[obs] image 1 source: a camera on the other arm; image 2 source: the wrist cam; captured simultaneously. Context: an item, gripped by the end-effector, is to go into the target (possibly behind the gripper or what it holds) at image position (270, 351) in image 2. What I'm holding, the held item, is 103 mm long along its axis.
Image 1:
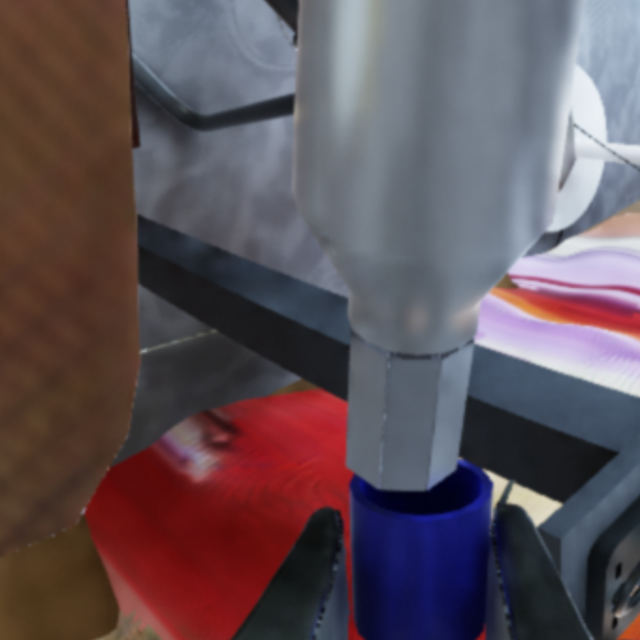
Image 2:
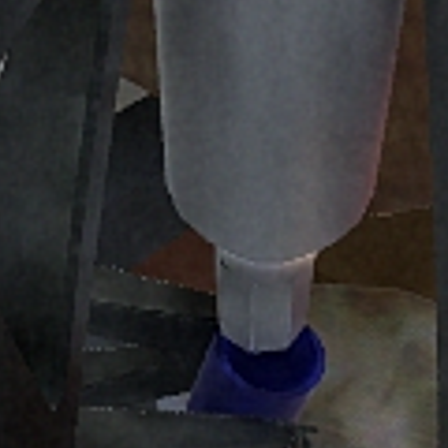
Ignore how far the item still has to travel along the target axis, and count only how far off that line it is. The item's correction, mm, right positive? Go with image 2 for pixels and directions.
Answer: 4 mm
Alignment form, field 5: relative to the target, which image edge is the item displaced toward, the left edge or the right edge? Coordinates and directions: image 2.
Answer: Left edge
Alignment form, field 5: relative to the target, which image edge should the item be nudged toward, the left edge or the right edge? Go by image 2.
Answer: Right edge
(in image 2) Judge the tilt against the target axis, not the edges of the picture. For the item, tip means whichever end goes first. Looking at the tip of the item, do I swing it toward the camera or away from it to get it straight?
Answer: Toward
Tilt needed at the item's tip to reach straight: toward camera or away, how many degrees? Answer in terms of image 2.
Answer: Toward, 10°
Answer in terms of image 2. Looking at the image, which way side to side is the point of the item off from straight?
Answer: Right
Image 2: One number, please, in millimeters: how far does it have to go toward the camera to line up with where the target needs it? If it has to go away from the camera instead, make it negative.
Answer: +1 mm
